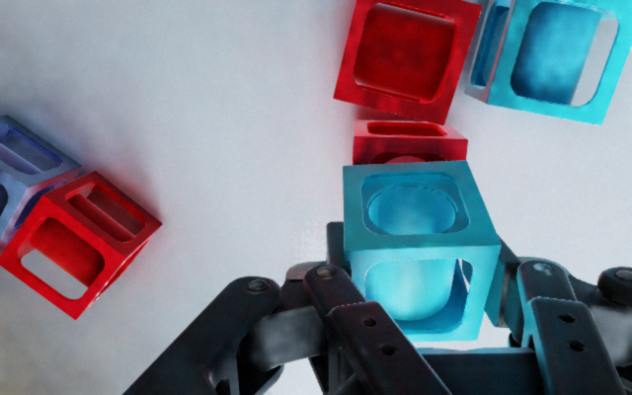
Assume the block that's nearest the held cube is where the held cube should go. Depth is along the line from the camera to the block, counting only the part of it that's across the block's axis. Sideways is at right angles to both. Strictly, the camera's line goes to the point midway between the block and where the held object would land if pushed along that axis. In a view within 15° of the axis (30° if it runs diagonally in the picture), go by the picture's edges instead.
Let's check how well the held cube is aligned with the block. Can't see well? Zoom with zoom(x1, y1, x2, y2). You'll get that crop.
zoom(280, 110, 560, 390)
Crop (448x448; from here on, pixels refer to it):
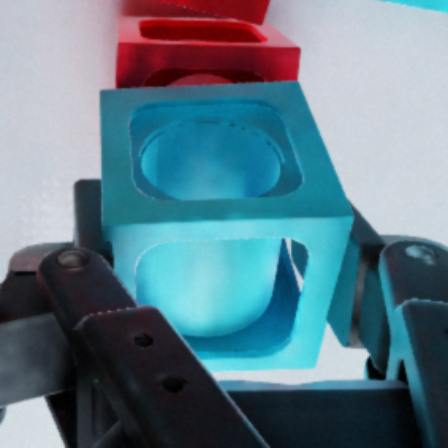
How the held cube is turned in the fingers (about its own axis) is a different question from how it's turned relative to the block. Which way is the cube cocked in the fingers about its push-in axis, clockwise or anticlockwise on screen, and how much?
anticlockwise, 2°
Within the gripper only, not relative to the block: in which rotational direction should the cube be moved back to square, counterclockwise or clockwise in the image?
Clockwise
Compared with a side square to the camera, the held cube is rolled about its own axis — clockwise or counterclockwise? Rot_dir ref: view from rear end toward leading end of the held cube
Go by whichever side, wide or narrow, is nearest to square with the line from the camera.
Clockwise
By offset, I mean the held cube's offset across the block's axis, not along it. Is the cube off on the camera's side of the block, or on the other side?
the other side
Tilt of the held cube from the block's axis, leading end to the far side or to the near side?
Near side
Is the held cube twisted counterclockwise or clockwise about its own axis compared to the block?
Counterclockwise
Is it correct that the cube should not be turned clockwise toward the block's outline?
No
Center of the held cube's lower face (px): (193, 161)
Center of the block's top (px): (203, 132)
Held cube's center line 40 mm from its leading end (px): (221, 285)
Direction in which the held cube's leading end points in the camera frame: [0.00, -0.60, 0.80]
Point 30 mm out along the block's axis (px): (219, 172)
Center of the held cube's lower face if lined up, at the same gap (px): (208, 145)
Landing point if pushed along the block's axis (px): (188, 147)
